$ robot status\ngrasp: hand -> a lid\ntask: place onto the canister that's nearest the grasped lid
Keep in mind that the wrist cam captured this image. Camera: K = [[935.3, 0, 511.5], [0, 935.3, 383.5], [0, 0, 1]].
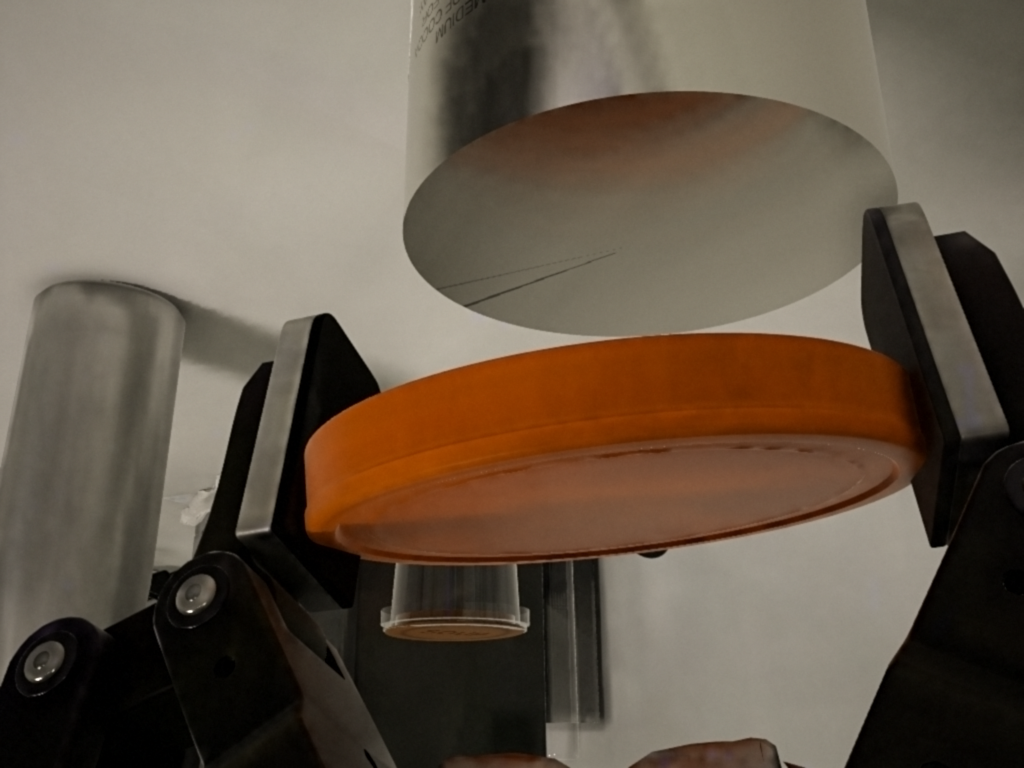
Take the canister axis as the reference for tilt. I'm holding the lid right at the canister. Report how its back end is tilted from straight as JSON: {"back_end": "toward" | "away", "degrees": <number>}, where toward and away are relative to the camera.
{"back_end": "away", "degrees": 2}
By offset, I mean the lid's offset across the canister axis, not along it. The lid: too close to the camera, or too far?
Too close
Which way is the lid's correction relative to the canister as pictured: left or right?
Right
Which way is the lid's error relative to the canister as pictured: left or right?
Left
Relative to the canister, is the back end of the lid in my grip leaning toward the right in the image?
Yes
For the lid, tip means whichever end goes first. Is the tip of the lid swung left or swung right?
It's swung left.
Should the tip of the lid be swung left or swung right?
It should be swung right.
